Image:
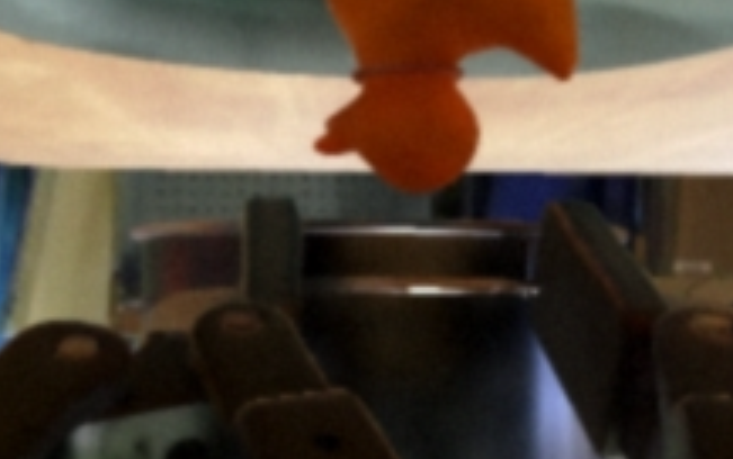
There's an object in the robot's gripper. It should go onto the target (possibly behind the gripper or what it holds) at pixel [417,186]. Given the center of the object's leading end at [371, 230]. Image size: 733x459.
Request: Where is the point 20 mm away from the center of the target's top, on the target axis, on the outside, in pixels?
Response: [416, 287]

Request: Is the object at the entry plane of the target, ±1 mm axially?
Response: No

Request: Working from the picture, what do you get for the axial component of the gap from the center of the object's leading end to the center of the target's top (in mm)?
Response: 8.7

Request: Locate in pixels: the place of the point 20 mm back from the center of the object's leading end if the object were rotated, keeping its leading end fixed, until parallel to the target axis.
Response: [370, 331]

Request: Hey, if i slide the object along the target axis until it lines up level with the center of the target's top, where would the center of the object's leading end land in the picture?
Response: [372, 186]
